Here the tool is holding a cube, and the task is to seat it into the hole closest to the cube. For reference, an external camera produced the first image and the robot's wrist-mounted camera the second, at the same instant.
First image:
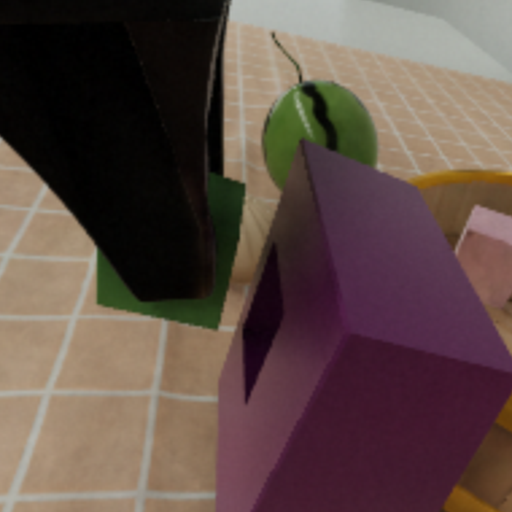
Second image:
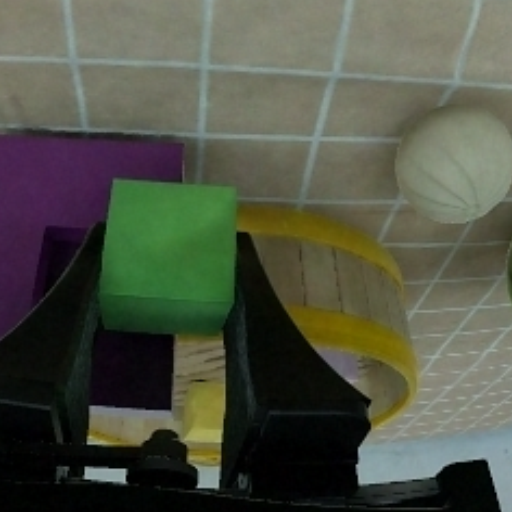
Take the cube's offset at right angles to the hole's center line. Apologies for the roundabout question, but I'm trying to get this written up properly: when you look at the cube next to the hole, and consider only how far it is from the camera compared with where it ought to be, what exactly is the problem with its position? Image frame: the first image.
It's too far from the camera

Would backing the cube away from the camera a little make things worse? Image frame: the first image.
Yes

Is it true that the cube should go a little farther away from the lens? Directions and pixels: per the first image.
No

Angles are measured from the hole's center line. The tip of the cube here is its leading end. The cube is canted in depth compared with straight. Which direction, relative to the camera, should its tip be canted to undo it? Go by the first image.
Away from the camera

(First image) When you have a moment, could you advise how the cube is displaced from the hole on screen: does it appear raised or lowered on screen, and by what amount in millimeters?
Raised, 16.5 mm

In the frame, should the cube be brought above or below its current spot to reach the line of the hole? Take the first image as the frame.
Below
